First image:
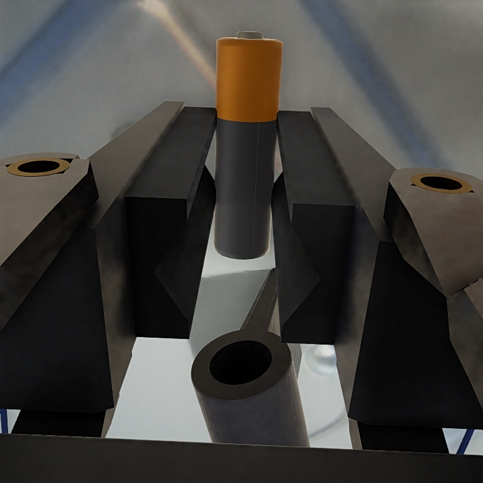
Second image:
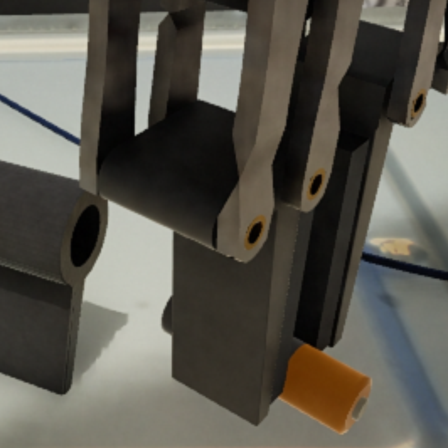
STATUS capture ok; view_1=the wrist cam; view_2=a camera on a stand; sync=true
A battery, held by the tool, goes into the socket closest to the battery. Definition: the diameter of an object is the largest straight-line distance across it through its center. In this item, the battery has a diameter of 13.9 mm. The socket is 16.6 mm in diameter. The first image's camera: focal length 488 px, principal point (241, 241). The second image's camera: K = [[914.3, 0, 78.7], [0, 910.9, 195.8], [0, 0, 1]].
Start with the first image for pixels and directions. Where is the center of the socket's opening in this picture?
(240, 361)
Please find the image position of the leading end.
(241, 250)
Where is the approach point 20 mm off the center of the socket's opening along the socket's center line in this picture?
(224, 299)
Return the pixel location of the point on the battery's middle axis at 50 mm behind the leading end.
(250, 34)
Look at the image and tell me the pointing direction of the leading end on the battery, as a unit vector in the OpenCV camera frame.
[-0.04, 0.91, 0.41]
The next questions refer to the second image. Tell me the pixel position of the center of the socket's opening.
(85, 235)
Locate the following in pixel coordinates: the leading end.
(175, 305)
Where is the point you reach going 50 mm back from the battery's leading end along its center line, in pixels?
(361, 409)
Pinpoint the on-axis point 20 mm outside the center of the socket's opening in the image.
(156, 256)
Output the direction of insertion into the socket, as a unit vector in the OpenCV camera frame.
[-0.88, -0.23, 0.41]
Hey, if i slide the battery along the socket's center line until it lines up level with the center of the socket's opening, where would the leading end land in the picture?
(75, 275)
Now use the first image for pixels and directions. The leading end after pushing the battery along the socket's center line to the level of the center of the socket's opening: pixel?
(261, 336)
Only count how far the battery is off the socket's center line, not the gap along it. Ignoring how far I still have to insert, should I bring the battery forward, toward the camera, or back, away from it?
I should bring it forward.
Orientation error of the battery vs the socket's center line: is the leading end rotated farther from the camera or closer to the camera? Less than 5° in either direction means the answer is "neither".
neither
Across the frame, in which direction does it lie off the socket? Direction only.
right
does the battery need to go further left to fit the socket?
yes
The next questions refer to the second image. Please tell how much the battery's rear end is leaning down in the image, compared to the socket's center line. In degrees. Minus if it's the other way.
11.1
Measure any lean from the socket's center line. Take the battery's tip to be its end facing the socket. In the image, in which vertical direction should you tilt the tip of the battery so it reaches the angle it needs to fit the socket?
Down
